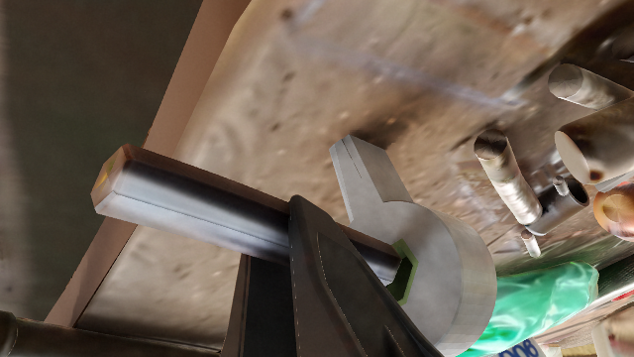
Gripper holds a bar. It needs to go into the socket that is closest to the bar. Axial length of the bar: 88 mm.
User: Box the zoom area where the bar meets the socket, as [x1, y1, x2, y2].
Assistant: [260, 170, 440, 350]
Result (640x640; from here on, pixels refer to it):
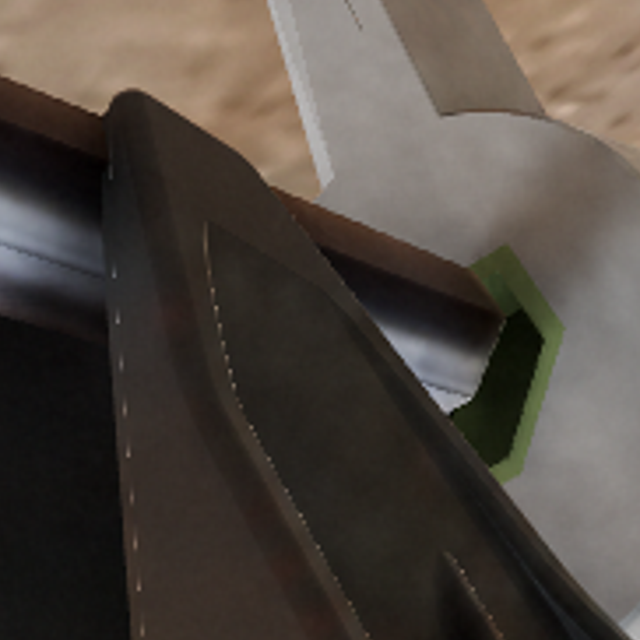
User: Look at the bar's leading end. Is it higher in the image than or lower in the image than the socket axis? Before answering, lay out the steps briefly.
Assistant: Leading end at [448, 355], socket at [459, 387]
Gap along the axis ≈ 2.2 mm
Pushed straight in, it lands at [463, 358]
Its miss has a component of 29.8 px toward the top of the picture
Scale that way ≈ 12.15 px/mm
Offset = 29.8 / 12.15 = 2.5 mm
=> higher
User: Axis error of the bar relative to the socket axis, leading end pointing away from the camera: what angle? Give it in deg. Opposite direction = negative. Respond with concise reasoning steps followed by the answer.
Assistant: Leading end at [448, 355]
30 mm back along its center line: [202, 273]
If it were straight, that would be at [211, 318]
The difference has a component of 17.7 px further from the camera
At about 10.37 px/mm, that's 17.7 / 10.37 = 1.7 mm
Its back end leans asin(1.7 / 30) = 3° that way, so its leading end points nearer to the camera
=> -3
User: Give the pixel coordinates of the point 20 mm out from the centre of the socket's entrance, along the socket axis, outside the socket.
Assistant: [311, 367]
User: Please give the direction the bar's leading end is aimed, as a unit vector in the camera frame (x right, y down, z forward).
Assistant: [0.68, 0.31, 0.67]
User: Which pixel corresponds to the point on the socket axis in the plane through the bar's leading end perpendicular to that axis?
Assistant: [444, 385]
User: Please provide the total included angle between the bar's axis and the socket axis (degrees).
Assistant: 7 deg
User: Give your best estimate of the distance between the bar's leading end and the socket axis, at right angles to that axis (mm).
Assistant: 2.5 mm
